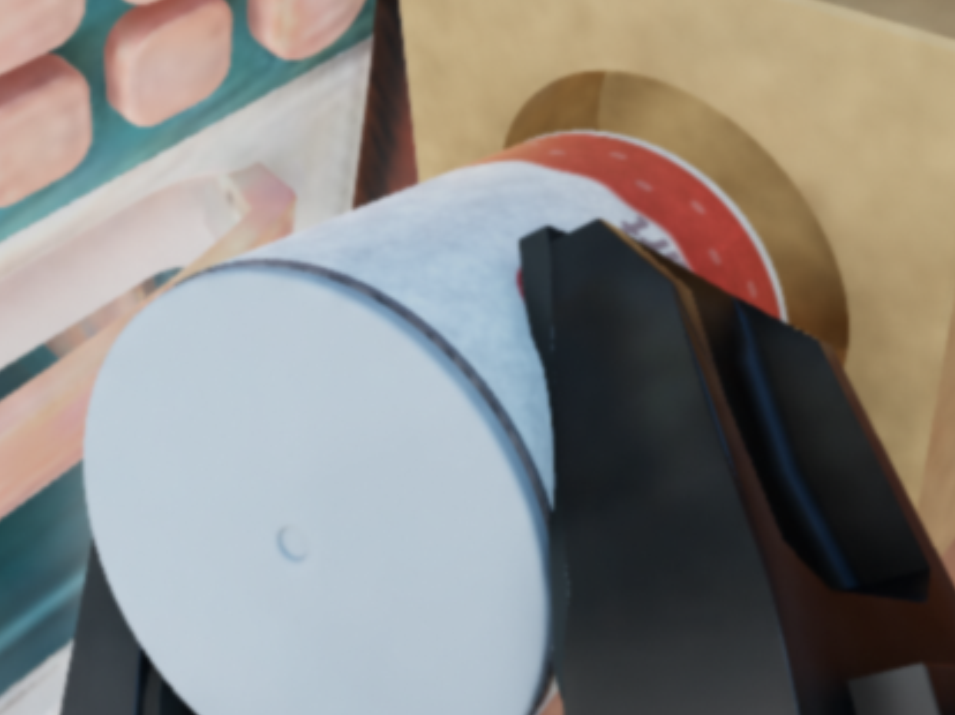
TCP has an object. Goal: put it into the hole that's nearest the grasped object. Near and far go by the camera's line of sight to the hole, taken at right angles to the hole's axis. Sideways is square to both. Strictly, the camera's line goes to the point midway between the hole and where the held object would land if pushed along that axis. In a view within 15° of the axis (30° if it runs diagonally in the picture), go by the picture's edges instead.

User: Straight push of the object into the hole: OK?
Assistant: No. Tilt the object's tail end 2° toward the bottom of the picture and 23° to the far side, pivoting on its leading end. Then slide it straight in.
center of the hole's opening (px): (658, 262)
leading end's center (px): (601, 318)
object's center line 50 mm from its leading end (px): (360, 494)
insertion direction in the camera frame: [0.68, -0.47, 0.56]
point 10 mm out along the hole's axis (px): (607, 305)
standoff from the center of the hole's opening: 11.4 mm
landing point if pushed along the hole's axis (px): (660, 269)
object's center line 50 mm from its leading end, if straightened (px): (274, 592)
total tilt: 23°
